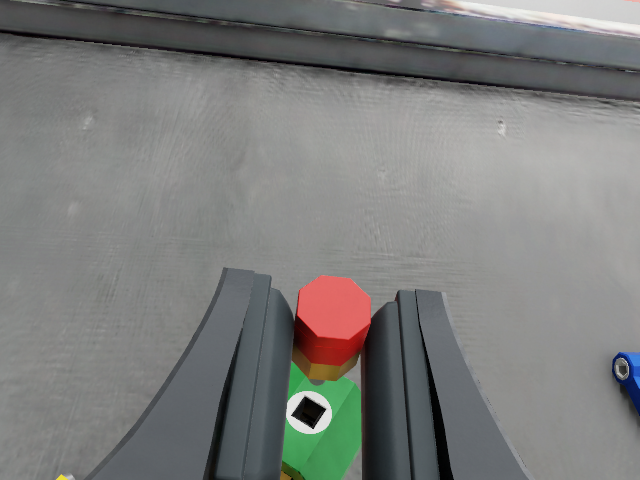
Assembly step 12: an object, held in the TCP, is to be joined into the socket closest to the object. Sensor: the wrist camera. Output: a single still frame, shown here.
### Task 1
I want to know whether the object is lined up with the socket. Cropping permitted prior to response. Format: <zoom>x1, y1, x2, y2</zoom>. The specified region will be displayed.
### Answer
<zoom>200, 270, 400, 470</zoom>
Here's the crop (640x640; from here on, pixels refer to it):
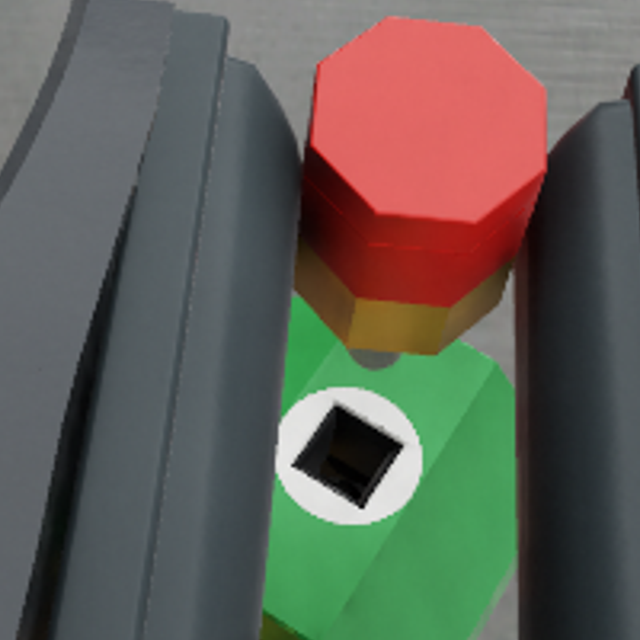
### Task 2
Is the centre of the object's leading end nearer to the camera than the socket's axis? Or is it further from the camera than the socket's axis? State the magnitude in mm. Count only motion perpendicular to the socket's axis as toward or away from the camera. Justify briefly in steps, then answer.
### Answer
Leading end at (372, 351), socket at (348, 454)
Gap along the axis ≈ 11.9 mm
Pushed straight in, it lands at (354, 424)
Its miss has a component of 29.8 px further from the camera
Scale that way ≈ 10.26 px/mm
Offset = 29.8 / 10.26 = 2.9 mm
Answer: further, 2.9 mm
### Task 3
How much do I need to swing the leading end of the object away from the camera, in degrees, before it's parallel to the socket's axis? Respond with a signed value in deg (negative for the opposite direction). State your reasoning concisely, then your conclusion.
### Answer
If it were straight, the object would be seen about 33° from end-on
It's seen about 26° from end-on
Its rear end leans 33 - 26 = 7° nearer to the camera, so its leading end points further from the camera
Answer: -7
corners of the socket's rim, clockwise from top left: (336, 406), (400, 445), (361, 504), (296, 463)
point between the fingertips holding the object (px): (413, 131)
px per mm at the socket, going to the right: 11.5
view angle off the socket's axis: 30 deg
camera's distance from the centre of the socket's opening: 16.2 cm
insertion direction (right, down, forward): [-0.14, 0.72, 0.68]
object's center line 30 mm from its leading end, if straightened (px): (427, 126)
